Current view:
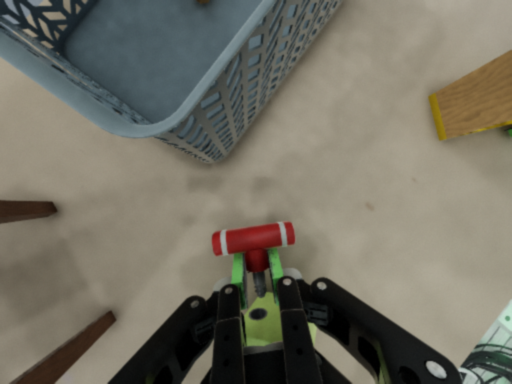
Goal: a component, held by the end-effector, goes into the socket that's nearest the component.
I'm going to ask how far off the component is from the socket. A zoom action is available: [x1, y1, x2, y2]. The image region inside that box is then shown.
[200, 240, 330, 370]
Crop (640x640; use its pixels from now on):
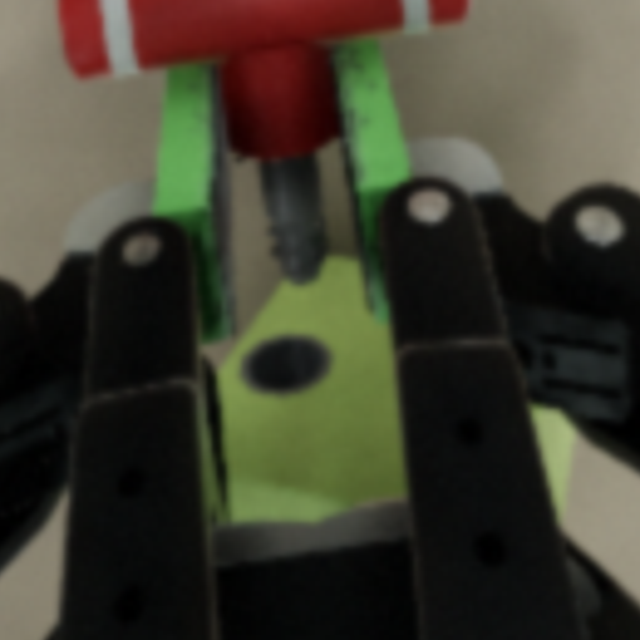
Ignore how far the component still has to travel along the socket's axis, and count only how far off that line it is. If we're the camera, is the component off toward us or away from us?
toward us
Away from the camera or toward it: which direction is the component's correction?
Away from the camera.
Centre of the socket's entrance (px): [285, 363]
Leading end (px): [303, 277]
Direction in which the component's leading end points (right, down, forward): [0.13, 0.99, -0.02]
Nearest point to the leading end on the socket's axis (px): [271, 240]
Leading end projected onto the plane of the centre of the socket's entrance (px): [319, 411]
